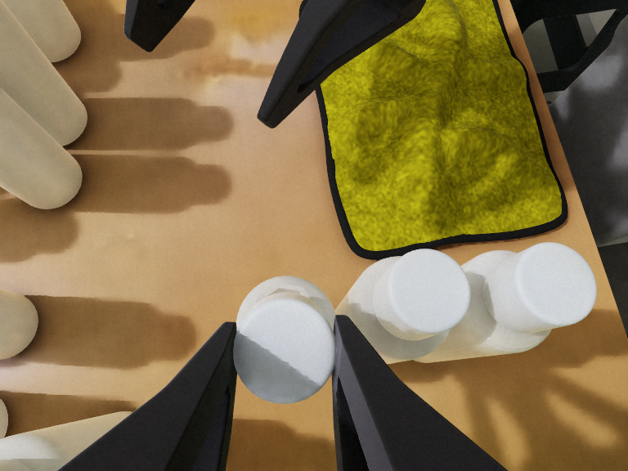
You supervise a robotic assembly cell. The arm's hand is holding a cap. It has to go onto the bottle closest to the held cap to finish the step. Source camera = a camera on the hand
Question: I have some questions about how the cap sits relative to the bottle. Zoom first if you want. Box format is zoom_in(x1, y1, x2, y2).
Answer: zoom_in(160, 261, 370, 471)
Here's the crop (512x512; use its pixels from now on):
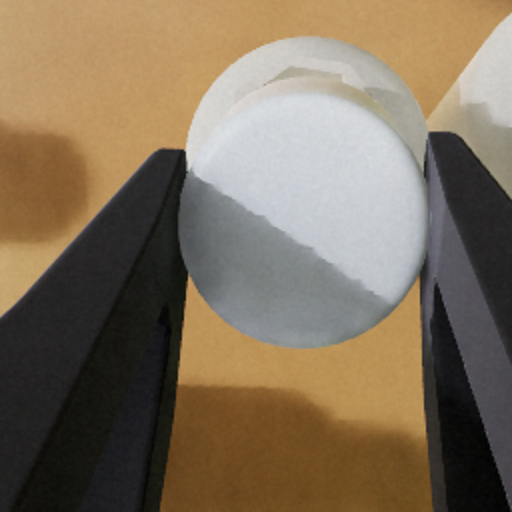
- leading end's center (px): (307, 184)
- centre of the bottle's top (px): (306, 133)
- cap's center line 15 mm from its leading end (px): (306, 207)
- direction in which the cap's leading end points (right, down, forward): [-0.05, 0.06, 1.00]
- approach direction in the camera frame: [-0.05, 0.28, 0.96]
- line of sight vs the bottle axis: 6 deg
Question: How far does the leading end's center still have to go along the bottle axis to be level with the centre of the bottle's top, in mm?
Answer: Unclear when looking along the axis: probably 0 to 7 mm. A look from the side would help.
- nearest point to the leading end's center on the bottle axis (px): (306, 130)
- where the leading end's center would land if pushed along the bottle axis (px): (307, 185)
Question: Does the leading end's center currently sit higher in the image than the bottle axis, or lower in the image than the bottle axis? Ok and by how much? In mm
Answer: 6 mm lower
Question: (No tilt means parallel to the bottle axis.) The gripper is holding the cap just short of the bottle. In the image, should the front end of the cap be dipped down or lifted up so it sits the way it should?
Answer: down
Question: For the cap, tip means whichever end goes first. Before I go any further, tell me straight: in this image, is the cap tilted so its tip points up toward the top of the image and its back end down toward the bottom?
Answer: Yes
